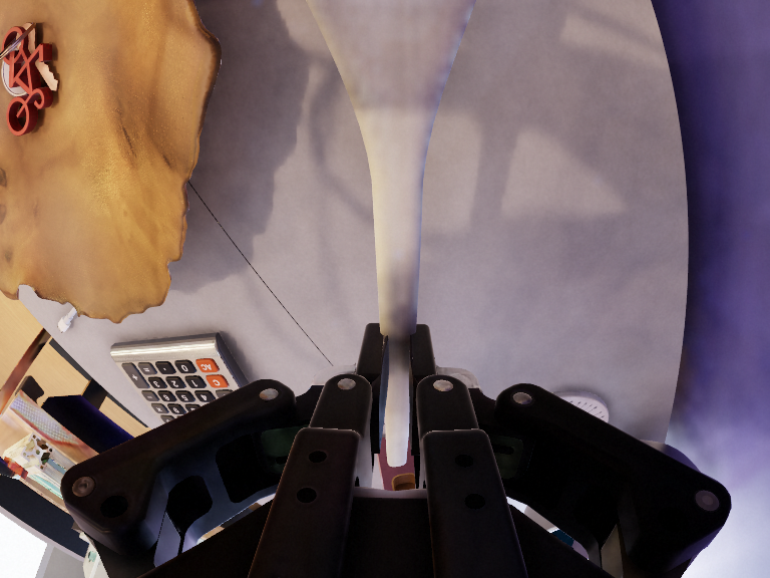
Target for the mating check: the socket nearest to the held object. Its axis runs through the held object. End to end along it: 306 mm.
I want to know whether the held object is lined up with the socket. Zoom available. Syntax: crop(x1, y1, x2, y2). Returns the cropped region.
crop(330, 420, 450, 540)
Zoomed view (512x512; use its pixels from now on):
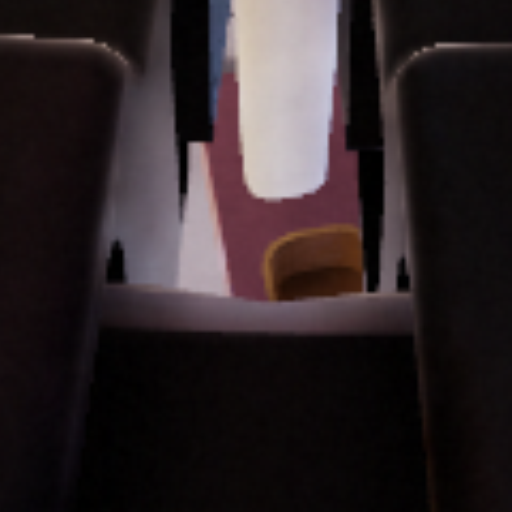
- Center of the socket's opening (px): (323, 273)
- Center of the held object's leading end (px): (284, 170)
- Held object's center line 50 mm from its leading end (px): (283, 11)
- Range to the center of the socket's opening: 27.3 cm
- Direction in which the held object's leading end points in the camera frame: [0.03, 0.73, 0.69]
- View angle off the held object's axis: 21.3°
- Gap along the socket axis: 41.8 mm
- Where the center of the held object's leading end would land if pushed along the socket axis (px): (287, 290)
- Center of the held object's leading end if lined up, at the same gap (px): (326, 151)
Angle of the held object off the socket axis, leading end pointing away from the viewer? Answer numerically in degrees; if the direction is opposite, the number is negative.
6.8
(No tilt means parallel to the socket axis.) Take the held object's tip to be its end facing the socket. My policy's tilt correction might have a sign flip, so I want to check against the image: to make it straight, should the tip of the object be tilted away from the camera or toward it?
The tip should be tilted toward the camera.
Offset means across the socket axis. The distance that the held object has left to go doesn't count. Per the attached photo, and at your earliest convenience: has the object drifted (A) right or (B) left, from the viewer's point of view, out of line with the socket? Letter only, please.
B
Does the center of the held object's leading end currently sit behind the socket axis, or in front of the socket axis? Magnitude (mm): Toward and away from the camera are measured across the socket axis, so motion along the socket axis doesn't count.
In front, 3.1 mm
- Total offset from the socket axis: 6.5 mm
